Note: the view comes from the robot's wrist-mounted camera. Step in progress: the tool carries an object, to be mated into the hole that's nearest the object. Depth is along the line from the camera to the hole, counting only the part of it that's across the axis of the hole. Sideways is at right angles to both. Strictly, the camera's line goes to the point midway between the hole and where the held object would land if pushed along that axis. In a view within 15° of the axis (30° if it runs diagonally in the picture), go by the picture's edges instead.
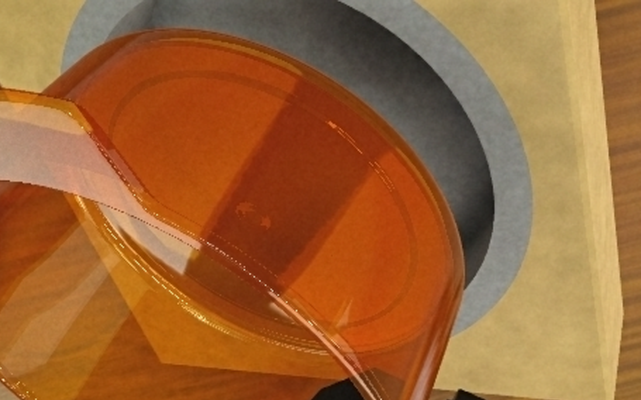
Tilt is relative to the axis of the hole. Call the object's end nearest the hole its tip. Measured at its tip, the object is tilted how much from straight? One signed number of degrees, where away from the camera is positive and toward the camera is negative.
-6°

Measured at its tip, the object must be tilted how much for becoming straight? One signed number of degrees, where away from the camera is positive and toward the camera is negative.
+6°

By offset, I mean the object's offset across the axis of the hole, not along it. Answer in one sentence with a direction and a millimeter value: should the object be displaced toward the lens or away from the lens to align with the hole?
It should be displaced 6 mm away from the lens.

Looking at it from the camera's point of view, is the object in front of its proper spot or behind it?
front

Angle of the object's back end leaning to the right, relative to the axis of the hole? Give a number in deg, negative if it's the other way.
0

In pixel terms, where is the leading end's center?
(255, 214)

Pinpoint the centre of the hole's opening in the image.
(278, 183)

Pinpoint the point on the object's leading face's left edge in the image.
(72, 94)

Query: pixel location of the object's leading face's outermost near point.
(344, 78)

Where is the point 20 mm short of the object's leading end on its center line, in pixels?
(202, 294)

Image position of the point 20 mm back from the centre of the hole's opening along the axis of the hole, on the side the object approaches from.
(236, 247)

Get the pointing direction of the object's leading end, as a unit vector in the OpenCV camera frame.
[0.39, -0.68, 0.62]

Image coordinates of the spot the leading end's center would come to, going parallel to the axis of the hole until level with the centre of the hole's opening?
(287, 165)

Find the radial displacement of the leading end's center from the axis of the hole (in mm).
6
